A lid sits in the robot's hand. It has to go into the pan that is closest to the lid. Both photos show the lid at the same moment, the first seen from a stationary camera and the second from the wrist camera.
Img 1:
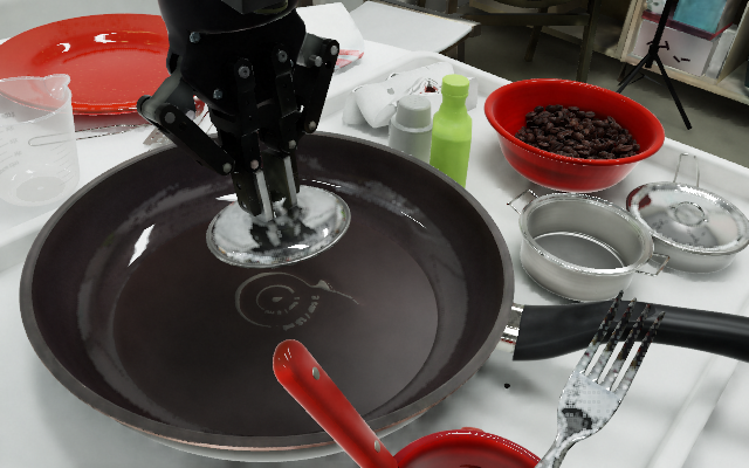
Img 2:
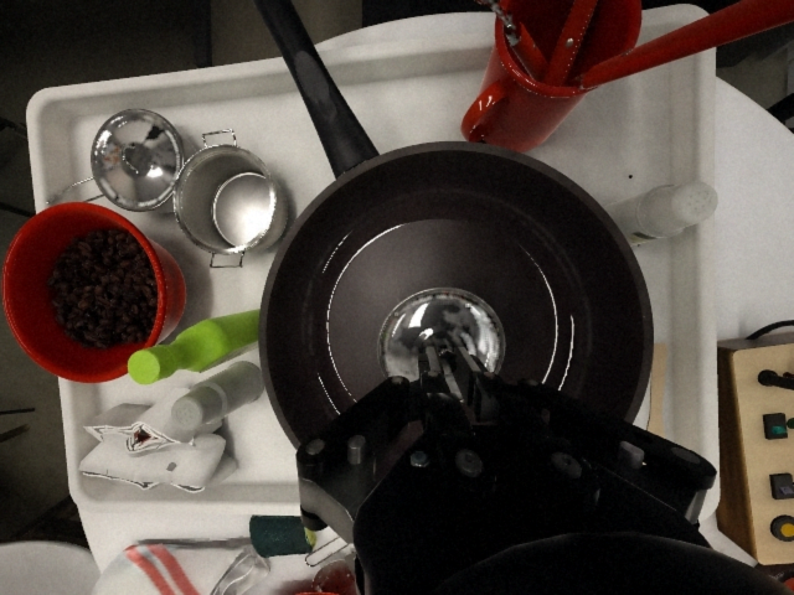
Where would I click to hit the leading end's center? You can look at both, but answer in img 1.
(279, 225)
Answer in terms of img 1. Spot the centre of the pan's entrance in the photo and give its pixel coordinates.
(279, 245)
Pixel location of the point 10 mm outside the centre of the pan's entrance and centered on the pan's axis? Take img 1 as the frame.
(278, 233)
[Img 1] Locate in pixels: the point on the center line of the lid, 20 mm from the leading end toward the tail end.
(273, 199)
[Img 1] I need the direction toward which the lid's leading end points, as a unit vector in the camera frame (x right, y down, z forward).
[0.09, 0.82, 0.56]
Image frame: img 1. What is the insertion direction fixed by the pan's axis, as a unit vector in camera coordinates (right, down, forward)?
[-0.06, 0.79, 0.61]
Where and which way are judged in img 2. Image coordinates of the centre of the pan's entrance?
(442, 340)
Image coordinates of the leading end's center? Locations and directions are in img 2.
(440, 348)
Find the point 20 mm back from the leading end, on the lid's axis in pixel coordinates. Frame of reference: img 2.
(445, 361)
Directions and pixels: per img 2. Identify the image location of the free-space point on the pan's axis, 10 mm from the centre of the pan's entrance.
(444, 343)
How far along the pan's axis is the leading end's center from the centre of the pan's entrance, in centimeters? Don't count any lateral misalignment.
1.29 cm
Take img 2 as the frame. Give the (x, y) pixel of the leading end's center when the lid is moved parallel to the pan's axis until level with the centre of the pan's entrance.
(438, 344)
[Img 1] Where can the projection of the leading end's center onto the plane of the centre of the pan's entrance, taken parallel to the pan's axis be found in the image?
(279, 241)
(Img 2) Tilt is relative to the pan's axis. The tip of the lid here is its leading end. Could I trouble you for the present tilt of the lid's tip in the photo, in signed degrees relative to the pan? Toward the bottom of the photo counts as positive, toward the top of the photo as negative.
-9°
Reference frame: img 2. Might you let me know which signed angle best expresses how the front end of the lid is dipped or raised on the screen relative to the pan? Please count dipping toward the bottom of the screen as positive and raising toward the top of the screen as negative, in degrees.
-9°
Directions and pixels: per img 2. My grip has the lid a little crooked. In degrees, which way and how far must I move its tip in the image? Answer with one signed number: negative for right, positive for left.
-4°
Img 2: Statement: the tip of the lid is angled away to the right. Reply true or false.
false
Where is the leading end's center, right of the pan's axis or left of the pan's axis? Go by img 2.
Left
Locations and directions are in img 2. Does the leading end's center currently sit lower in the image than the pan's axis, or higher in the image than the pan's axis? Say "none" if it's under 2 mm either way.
Lower
